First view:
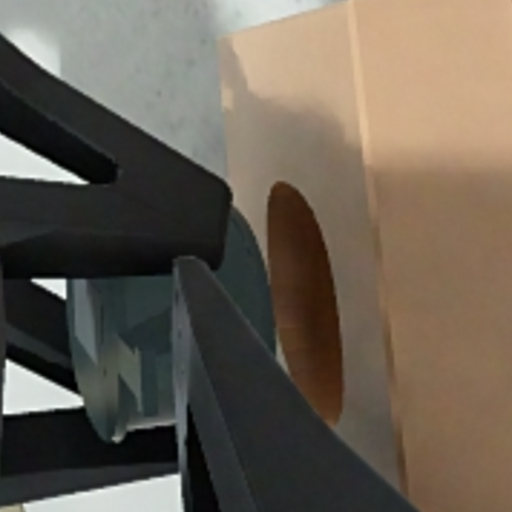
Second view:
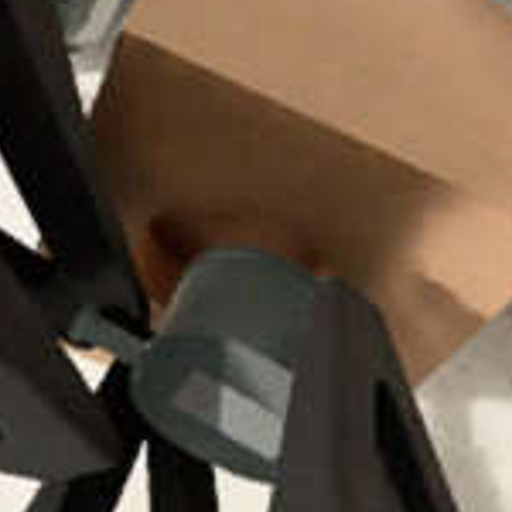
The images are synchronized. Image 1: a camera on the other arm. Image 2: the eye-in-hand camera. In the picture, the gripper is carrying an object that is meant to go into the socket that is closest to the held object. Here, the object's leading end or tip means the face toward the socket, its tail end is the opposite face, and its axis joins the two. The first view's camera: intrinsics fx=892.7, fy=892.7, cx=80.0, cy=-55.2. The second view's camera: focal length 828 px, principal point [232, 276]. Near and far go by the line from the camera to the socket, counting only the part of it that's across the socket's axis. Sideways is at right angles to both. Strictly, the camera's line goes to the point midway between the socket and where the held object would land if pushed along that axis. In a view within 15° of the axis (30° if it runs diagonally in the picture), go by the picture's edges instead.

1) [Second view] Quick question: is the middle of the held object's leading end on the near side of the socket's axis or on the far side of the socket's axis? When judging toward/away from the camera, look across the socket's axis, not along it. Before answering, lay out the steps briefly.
The second view: leading end at [270, 322], socket at [229, 276]
The first view: leading end at [228, 300], socket at [299, 295]
Let g be the gap along the axis, d the offset away from the second view's camera, and s the offset to the right in the second view
s ≈ 8.0 mm
In the second view it looks 6.2 mm out along the axis: 0.71 g + 0.7 d - 0.03 s = 6.2
In the first view it looks -0.1 mm across the axis (down is positive): -1.0 d + 0.09 s = -0.1
Solving: g = 8.3 mm, d = 0.8 mm
Answer: Far side
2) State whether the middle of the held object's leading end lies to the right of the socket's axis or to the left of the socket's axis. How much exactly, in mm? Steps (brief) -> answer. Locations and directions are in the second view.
Leading end at [270, 322], socket at [229, 276]
Gap along the axis ≈ 8.2 mm
Pushed straight in, it lands at [275, 286]
Its miss has a component of 46.8 px right
Scale that way ≈ 5.84 px/mm
Offset = 46.8 / 5.84 = 8.0 mm
Answer: 8.0 mm right
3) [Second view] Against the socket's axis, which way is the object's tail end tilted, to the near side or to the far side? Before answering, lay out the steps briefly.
Leading end at [270, 322]
20 mm back along its center line: [235, 414]
If it were straight, that would be at [257, 422]
The difference has a component of 3.2 px to the near side
At about 3.93 px/mm, that's 3.2 / 3.93 = 0.8 mm
Its tail end leans asin(0.8 / 20) = 2° that way, so its leading end points to the far side
Answer: Near side
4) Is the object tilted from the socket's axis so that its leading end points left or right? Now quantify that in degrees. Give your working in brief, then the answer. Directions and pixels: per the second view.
Leading end at [270, 322]
20 mm back along its center line: [235, 414]
If it were straight, that would be at [257, 422]
The difference has a component of 22.2 px left
At about 6.78 px/mm, that's 22.2 / 6.78 = 3.3 mm
Its tail end leans asin(3.3 / 20) = 9° that way, so its leading end points right
Answer: 9° right
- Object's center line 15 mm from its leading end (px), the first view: [125, 311]
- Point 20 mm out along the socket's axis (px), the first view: [150, 307]
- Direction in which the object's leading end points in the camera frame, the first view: [0.98, -0.02, 0.21]
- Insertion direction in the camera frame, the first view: [1.00, -0.06, 0.04]
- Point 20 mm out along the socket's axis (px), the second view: [212, 367]
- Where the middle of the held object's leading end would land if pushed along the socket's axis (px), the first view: [285, 295]
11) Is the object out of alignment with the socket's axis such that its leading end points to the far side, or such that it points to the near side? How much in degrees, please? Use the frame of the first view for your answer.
10° to the far side
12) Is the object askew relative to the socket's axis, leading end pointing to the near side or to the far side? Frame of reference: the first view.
Far side
